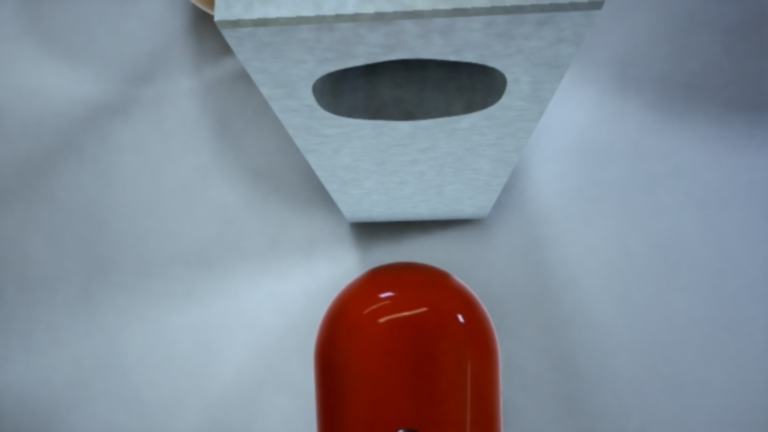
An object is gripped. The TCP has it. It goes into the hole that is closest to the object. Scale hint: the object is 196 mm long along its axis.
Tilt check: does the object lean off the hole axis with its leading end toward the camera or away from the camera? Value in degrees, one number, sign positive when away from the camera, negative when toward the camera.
-7.4
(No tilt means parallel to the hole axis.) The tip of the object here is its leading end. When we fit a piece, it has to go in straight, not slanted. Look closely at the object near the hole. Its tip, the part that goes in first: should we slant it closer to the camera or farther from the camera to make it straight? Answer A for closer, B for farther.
B
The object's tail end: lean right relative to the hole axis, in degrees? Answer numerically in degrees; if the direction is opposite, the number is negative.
0.7
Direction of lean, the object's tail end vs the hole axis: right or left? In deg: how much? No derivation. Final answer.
right, 0.7°
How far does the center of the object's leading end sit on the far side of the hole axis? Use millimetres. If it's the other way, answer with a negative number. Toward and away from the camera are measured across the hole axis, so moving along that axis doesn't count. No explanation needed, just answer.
0.4
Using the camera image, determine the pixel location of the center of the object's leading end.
(402, 261)
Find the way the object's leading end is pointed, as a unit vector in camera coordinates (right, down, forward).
[-0.04, -1.00, 0.07]
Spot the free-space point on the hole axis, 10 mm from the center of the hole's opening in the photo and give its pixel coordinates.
(411, 187)
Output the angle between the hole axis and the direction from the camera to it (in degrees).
67.1°
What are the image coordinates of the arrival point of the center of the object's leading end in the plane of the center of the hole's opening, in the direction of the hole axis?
(398, 95)
